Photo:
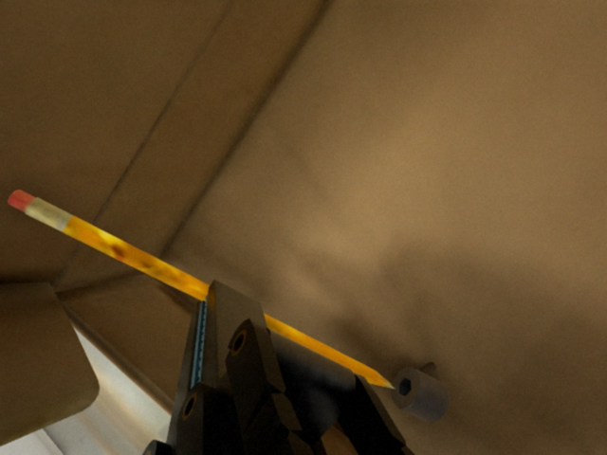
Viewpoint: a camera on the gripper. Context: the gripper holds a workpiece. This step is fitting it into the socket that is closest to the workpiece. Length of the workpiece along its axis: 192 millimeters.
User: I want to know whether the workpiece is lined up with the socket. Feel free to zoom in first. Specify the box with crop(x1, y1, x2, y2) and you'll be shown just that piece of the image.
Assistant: crop(340, 330, 440, 430)
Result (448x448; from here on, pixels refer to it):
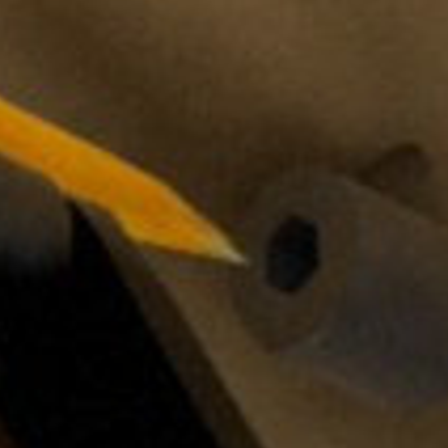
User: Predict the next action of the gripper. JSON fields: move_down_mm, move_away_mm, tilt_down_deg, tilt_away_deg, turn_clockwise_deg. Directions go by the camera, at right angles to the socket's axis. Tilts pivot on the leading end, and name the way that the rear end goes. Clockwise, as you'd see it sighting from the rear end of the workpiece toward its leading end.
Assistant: {"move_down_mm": -2.9, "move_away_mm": -3.0, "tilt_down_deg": 0, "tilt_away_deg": 7, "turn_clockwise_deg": 0}
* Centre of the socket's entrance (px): (291, 254)
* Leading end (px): (250, 261)
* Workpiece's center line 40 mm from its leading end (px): (5, 138)
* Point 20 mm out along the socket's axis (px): (163, 188)
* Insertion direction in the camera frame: [0.83, 0.50, 0.26]
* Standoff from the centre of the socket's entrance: 0.3 cm
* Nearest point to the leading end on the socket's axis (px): (273, 245)
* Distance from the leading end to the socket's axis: 0.4 cm
